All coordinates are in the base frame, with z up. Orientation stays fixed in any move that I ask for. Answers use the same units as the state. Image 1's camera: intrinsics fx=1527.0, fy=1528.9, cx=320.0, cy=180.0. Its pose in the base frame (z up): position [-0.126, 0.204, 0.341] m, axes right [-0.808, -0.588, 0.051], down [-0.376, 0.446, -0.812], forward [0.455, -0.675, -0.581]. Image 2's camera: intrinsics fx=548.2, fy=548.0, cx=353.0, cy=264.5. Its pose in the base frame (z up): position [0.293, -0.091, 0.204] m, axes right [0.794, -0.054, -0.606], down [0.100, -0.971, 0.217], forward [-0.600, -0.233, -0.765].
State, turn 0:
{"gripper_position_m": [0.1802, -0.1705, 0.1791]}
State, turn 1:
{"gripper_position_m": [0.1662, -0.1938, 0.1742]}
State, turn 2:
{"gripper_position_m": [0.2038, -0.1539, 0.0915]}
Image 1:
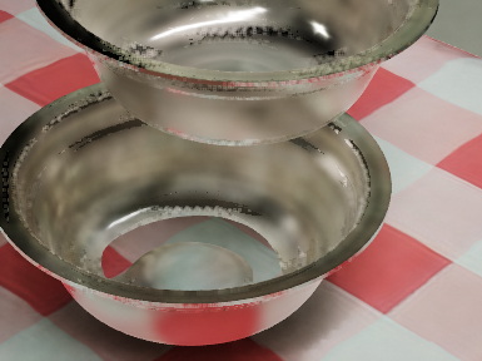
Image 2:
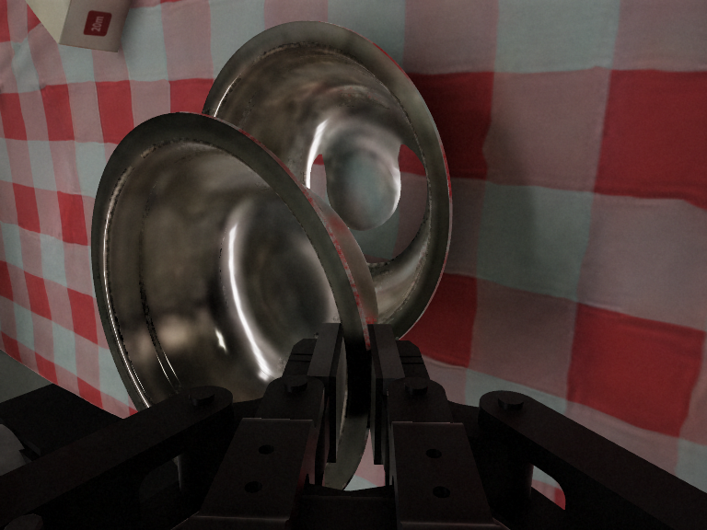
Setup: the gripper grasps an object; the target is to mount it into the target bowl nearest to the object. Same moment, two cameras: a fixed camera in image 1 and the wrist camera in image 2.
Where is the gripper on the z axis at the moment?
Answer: 0.0915 m
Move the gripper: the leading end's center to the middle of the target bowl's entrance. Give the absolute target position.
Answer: [0.1959, -0.1212, 0.0767]
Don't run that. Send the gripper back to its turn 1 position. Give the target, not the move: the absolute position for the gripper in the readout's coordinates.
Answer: [0.1662, -0.1938, 0.1742]
